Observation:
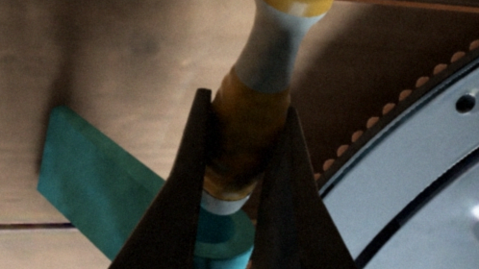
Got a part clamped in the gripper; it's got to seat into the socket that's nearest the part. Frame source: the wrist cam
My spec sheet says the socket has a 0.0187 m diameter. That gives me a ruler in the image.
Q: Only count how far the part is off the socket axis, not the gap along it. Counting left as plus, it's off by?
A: -1.6 mm
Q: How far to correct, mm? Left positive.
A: 1.6 mm
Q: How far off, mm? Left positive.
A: -1.6 mm
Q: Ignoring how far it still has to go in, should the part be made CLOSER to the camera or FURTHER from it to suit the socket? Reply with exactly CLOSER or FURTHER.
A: FURTHER
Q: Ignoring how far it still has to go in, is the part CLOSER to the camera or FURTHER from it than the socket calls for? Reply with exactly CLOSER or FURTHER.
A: CLOSER
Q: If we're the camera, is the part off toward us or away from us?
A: toward us
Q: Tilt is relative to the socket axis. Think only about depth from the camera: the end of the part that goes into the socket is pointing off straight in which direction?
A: Away from the camera
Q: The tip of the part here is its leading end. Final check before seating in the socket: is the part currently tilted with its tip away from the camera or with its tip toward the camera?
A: It is tilted with its tip 19° away from the camera.
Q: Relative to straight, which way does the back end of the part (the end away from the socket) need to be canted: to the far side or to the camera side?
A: Far side
